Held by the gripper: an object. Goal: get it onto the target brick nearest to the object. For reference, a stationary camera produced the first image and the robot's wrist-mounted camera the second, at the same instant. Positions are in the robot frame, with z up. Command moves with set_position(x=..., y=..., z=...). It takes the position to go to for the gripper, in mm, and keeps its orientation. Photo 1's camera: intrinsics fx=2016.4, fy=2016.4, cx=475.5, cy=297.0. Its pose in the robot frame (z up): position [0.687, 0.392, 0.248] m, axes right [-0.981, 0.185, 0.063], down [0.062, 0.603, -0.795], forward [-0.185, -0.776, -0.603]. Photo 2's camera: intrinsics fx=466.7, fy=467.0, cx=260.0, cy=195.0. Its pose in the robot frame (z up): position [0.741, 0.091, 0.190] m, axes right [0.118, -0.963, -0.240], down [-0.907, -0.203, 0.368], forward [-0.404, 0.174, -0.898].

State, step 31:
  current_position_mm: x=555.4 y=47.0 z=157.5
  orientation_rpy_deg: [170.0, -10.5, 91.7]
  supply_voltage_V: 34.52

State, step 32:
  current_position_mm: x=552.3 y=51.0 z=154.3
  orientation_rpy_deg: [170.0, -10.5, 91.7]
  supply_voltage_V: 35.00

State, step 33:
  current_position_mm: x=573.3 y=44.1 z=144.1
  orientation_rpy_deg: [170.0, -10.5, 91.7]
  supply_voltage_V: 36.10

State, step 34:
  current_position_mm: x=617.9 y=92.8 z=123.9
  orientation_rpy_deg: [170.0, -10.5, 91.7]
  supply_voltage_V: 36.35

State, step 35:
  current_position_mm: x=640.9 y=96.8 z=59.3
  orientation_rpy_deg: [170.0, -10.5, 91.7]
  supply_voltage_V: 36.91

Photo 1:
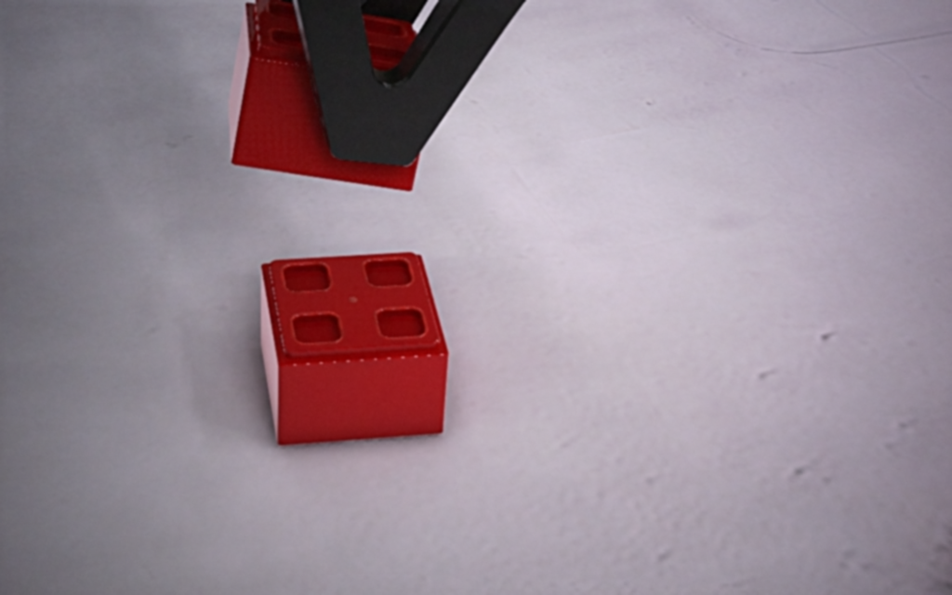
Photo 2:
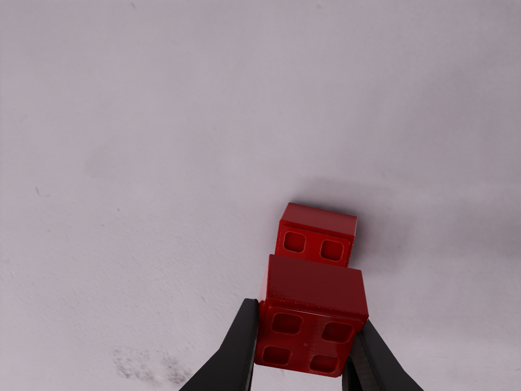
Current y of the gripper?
96.8 mm

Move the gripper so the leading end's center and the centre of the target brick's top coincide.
set_position(x=634.1, y=98.8, z=26.5)

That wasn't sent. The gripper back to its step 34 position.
set_position(x=617.9, y=92.8, z=123.9)

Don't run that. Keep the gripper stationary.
set_position(x=640.9, y=96.8, z=59.3)
